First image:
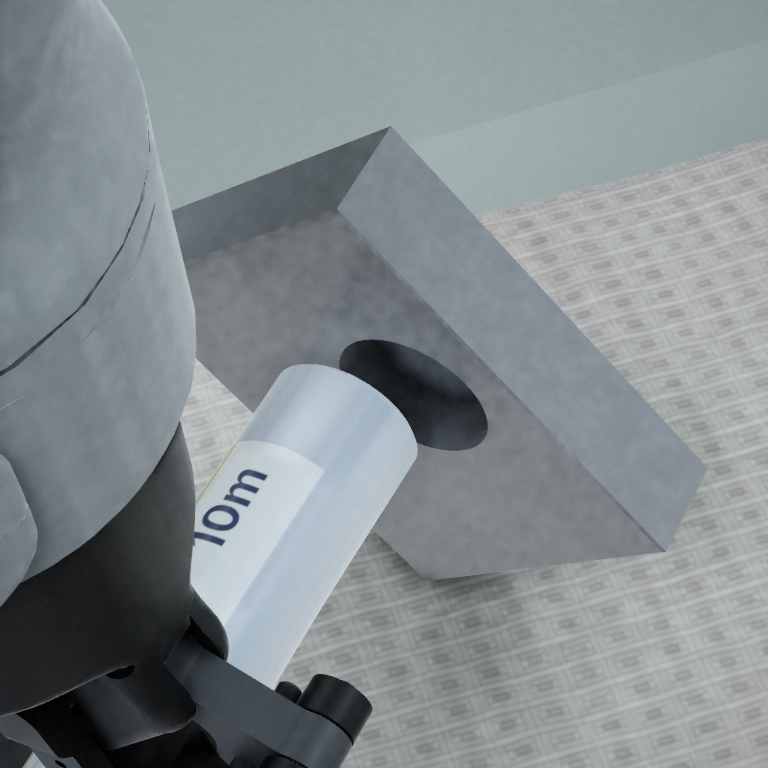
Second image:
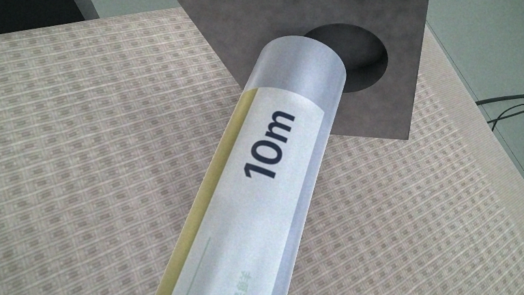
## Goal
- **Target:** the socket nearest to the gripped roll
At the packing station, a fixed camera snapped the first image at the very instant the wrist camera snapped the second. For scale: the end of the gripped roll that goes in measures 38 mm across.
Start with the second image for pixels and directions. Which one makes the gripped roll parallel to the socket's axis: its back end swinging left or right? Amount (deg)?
1° right
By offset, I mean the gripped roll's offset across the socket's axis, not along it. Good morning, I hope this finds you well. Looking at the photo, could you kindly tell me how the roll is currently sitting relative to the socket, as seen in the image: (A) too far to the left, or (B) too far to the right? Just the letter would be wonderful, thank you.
A
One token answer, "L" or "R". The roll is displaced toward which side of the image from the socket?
L
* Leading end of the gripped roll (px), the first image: [349, 414]
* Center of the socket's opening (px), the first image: [412, 396]
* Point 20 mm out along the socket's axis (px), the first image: [374, 460]
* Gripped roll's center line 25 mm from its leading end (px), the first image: [298, 494]
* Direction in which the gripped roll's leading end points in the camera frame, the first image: [0.47, -0.74, 0.49]
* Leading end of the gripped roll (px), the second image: [301, 70]
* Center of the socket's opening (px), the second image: [337, 63]
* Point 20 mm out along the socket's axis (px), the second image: [327, 101]
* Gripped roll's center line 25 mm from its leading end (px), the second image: [284, 119]
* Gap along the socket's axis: 8.0 mm
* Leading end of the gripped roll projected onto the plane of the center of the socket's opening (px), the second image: [306, 56]
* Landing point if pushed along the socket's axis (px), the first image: [364, 389]
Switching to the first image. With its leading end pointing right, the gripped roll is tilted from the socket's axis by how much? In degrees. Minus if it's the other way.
1
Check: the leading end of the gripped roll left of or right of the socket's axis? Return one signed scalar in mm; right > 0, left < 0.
-10.6
